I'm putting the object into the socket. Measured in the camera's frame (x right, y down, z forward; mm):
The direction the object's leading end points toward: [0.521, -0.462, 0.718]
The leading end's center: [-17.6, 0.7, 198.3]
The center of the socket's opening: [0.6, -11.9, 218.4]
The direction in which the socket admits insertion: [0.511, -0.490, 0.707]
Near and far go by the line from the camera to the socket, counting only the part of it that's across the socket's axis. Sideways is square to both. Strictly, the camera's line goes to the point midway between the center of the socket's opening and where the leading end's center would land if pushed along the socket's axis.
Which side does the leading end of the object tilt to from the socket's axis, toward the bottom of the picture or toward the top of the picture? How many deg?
Down, 2 degrees

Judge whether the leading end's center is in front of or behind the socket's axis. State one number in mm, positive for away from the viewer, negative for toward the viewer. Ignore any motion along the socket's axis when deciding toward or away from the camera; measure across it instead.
1.5

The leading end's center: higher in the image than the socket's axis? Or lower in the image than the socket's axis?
Higher
